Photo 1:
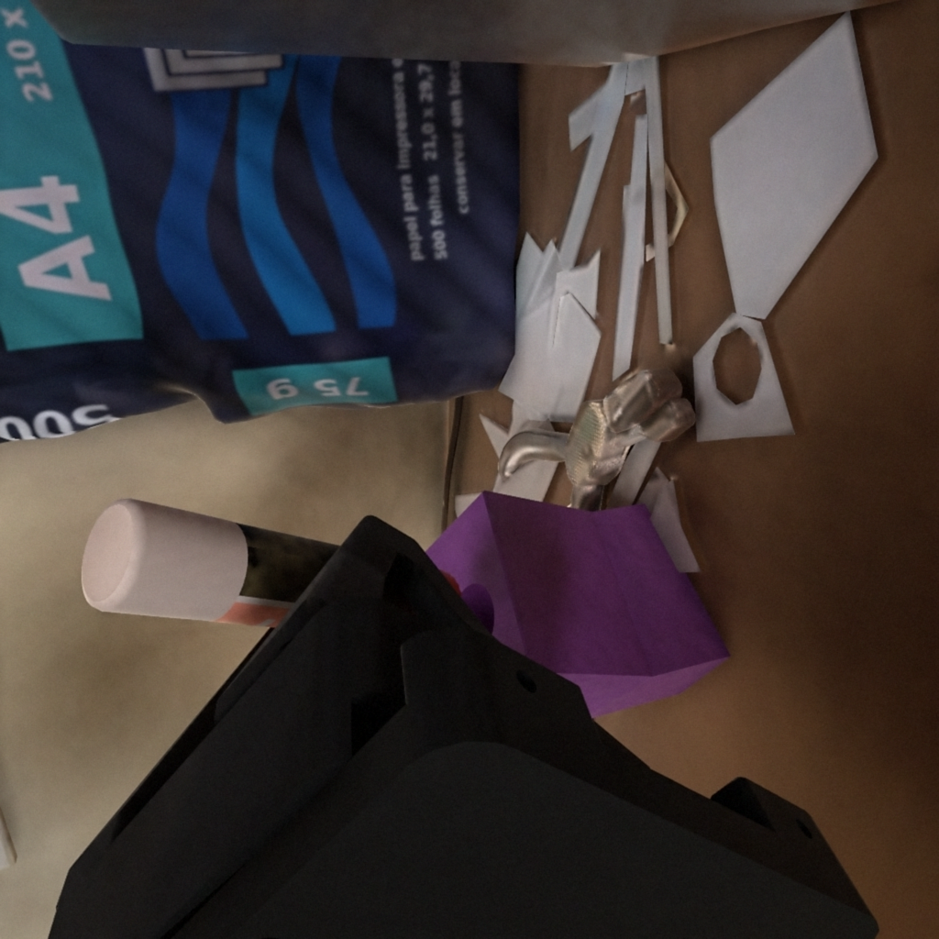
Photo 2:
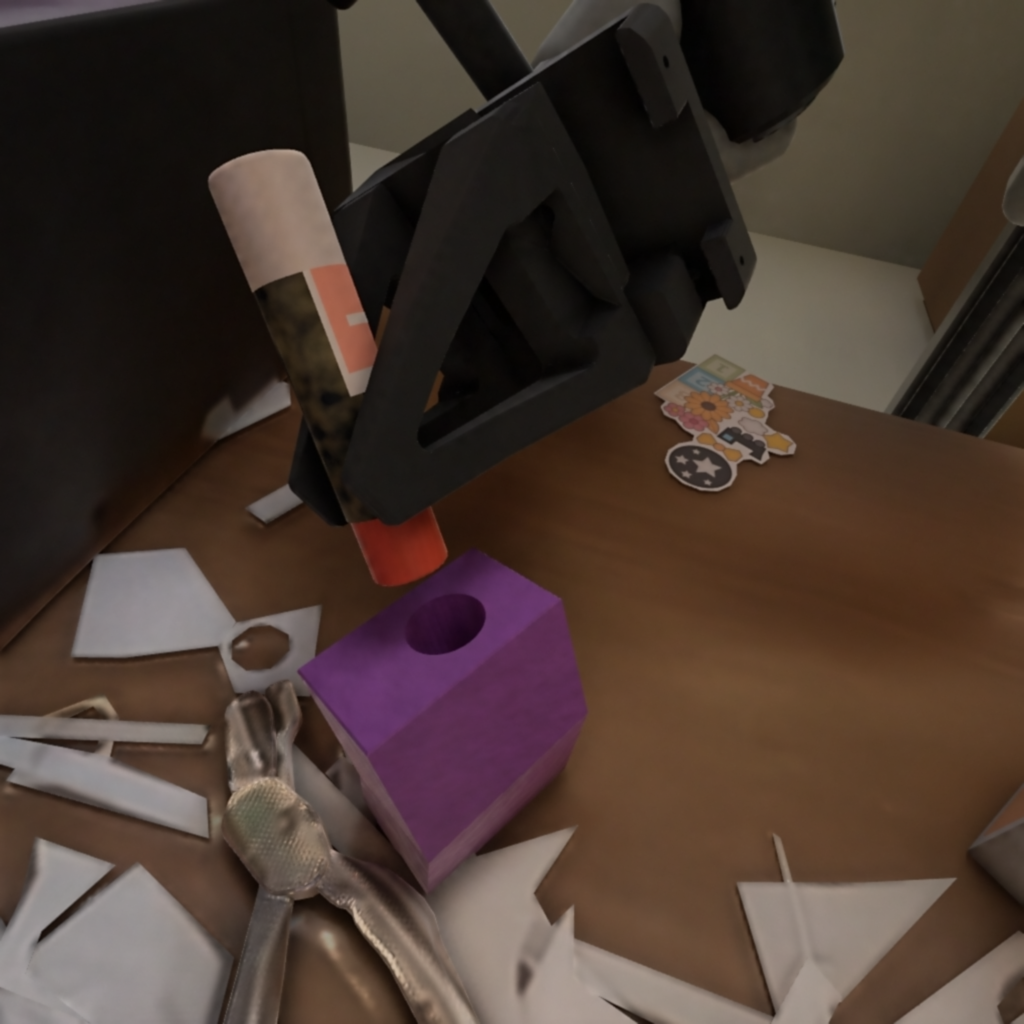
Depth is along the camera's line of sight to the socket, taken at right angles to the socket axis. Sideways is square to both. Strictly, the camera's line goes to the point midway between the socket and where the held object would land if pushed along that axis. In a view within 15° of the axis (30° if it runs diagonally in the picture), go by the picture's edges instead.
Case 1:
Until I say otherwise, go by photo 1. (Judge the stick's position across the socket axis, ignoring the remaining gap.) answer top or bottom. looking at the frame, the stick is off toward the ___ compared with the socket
top

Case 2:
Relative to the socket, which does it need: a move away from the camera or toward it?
away

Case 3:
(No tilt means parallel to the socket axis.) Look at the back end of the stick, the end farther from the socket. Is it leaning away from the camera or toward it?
Toward it

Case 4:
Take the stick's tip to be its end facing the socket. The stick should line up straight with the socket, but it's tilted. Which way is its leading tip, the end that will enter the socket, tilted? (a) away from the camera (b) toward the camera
a

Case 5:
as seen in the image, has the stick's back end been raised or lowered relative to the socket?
it's been raised.

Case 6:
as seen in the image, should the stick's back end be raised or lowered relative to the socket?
it should be lowered.

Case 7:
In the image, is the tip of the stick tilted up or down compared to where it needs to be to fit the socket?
down
